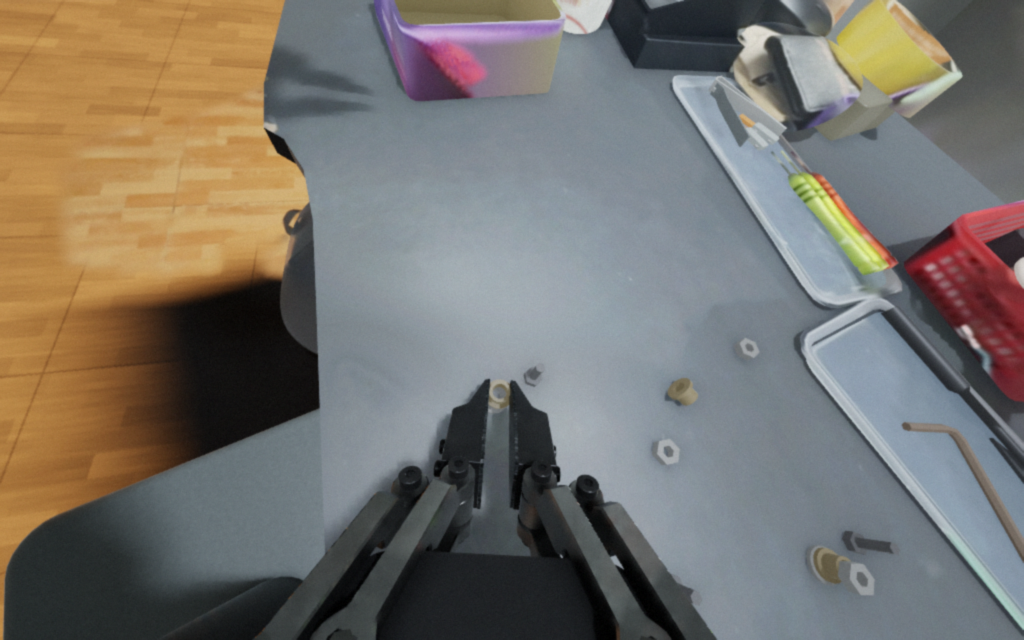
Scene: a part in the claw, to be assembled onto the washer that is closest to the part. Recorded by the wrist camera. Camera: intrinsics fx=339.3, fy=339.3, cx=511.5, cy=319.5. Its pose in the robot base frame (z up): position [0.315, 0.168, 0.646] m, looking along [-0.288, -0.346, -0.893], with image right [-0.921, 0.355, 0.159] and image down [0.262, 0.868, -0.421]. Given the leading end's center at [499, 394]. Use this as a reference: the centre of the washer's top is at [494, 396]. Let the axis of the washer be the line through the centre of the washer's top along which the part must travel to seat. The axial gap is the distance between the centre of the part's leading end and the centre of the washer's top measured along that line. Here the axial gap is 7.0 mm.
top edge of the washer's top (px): [494, 381]
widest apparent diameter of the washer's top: 32 px
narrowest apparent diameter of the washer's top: 31 px
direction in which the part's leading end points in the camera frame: [-0.08, 0.36, 0.93]
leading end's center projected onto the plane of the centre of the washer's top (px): [497, 397]
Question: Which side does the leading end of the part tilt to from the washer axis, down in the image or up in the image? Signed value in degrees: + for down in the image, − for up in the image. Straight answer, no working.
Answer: -4
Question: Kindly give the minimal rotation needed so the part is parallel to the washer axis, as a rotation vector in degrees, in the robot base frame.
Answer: [2, -5, 0]
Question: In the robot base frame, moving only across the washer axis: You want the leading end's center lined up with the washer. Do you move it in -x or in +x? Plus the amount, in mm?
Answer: 1.3 mm +x
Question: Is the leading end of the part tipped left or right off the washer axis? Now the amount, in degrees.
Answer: 4 degrees right
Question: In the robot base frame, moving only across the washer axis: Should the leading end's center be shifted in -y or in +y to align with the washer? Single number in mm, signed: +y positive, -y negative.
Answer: -0.8
